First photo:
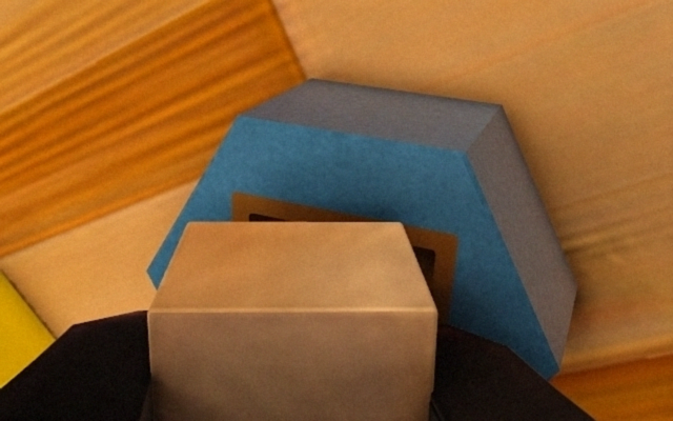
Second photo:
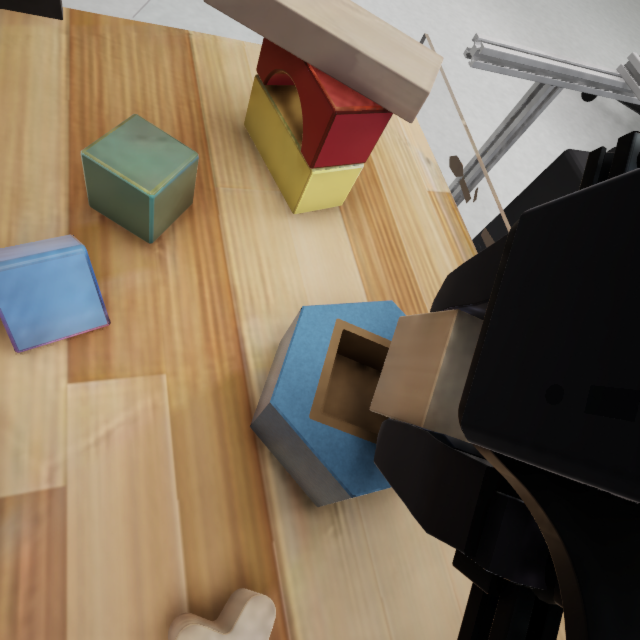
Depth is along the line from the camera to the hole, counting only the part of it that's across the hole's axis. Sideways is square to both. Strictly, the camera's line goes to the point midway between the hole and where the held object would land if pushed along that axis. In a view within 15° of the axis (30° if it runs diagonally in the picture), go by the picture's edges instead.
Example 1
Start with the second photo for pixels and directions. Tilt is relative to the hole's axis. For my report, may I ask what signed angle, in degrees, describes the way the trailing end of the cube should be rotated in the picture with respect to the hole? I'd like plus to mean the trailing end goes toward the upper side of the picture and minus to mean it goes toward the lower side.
+19.0°

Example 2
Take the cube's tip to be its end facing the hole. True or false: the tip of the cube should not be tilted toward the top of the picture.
True

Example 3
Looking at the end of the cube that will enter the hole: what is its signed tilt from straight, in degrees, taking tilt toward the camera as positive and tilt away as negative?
-14.7°

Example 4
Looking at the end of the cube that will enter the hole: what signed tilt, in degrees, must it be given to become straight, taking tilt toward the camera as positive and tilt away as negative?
14.7°

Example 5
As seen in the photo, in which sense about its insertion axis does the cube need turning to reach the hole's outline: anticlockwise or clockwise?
clockwise

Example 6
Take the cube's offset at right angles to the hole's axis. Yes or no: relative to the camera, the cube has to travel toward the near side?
Yes

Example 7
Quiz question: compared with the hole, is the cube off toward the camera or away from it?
Away from it

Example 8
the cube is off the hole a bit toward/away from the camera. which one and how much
away, 5.4 mm

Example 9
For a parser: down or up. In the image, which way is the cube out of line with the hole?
down

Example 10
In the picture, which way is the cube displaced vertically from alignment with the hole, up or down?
Down

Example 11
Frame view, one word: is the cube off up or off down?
down
